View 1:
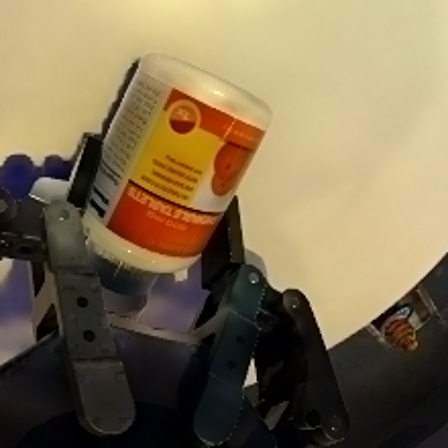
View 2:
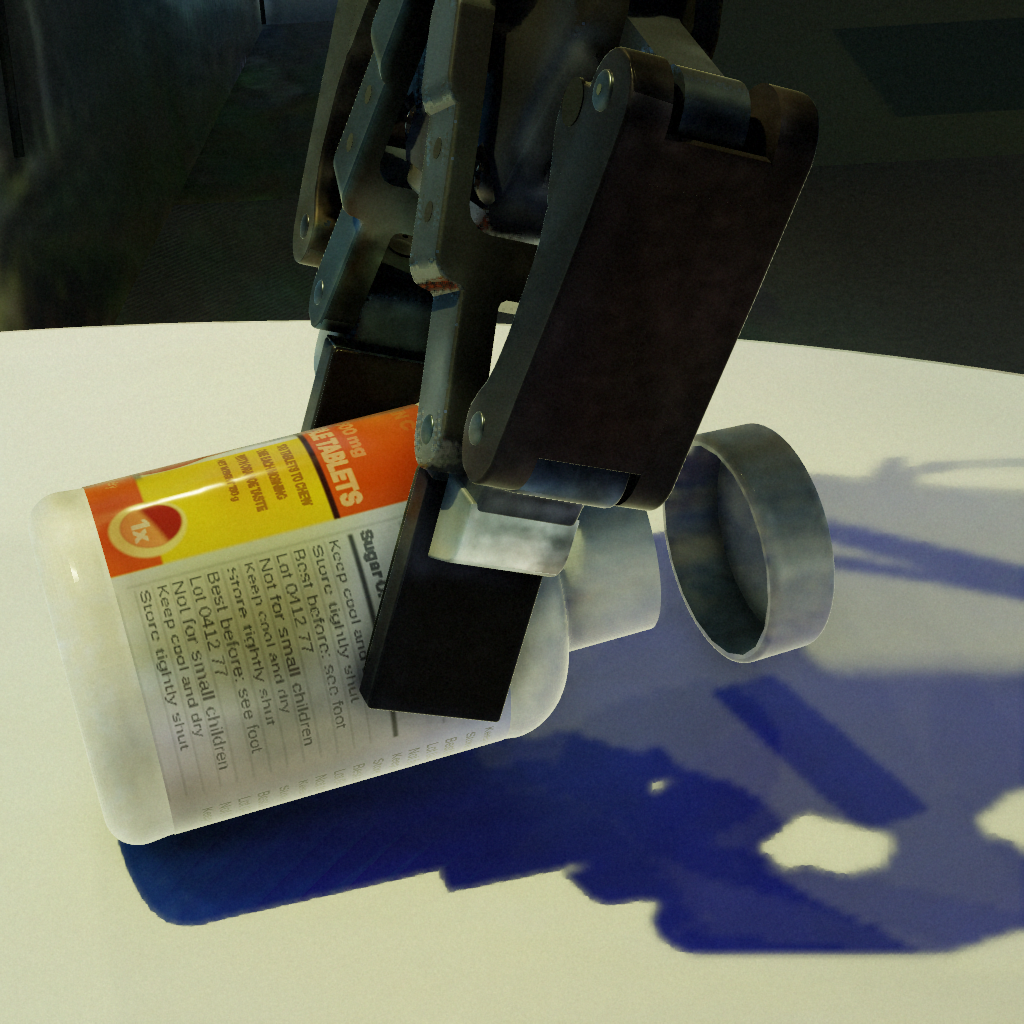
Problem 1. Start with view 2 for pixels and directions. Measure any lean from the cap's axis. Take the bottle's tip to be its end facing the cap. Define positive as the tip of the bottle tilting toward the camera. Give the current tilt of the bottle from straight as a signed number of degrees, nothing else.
7.6
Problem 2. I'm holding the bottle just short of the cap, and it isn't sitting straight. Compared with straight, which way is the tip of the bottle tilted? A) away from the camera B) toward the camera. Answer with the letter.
B
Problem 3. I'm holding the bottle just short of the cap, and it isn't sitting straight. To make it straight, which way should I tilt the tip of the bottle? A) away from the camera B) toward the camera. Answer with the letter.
A
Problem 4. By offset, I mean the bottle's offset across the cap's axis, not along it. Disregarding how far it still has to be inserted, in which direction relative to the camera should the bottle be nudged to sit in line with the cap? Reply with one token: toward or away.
away
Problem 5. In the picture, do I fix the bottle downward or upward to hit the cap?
Fix it downward in the picture.
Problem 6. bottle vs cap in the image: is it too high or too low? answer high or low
high
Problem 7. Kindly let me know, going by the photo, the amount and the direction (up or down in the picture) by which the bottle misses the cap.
Up, 7.5 mm
